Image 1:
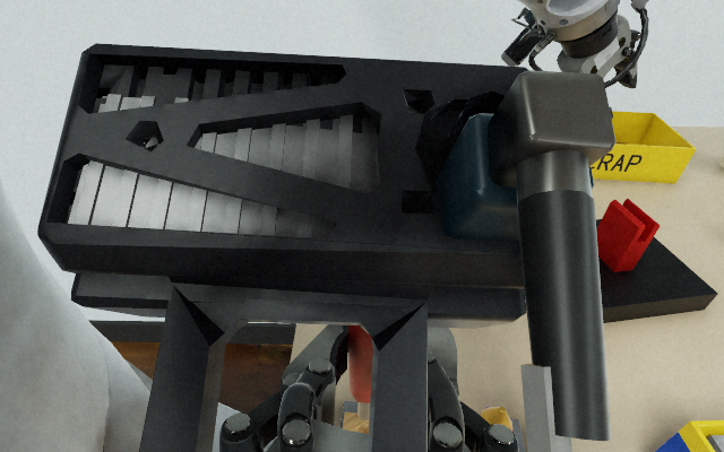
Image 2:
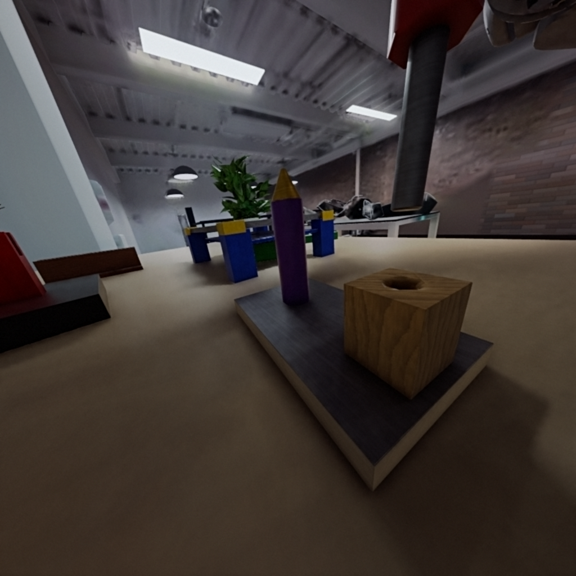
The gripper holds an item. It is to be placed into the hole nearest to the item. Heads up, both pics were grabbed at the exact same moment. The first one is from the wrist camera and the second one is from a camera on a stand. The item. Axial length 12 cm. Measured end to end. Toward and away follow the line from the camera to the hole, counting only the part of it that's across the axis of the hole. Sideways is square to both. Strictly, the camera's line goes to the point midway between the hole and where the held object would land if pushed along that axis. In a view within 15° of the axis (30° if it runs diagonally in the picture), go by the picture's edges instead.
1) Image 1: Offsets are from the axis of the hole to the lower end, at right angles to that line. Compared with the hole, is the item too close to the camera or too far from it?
Too far
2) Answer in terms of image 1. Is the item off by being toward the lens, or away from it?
Away from the lens, 2.7 mm.
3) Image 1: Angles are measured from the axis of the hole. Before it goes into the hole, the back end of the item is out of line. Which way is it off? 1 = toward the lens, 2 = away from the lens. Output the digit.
1
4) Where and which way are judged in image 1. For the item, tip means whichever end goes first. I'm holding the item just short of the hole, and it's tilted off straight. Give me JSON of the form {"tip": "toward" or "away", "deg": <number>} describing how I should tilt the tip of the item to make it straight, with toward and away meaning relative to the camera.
{"tip": "toward", "deg": 5}
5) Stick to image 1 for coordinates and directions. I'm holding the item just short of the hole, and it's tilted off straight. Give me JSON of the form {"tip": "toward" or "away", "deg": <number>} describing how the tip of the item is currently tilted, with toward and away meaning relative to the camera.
{"tip": "away", "deg": 5}
